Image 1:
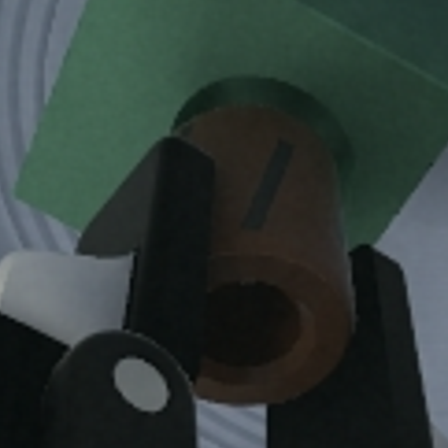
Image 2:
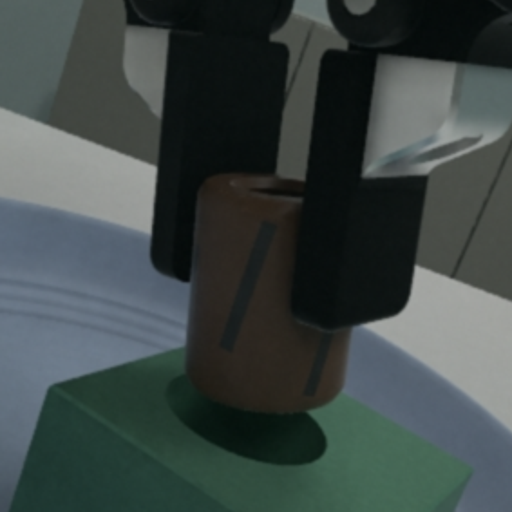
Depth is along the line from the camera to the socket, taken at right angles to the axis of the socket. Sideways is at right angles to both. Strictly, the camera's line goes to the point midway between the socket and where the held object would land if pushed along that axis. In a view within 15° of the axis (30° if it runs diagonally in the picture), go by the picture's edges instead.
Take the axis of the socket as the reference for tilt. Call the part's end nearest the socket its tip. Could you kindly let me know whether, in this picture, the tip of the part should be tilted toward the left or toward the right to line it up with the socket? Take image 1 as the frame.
The tip should be tilted toward the right.

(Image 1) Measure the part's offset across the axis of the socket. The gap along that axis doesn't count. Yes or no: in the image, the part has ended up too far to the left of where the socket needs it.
Yes

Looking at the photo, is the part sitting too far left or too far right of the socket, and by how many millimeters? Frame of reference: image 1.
Too far left, 1 mm

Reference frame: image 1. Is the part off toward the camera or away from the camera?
toward the camera

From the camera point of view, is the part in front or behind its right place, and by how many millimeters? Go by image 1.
In front, 1 mm

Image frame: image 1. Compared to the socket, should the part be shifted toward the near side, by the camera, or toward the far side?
Toward the far side, 1 mm.
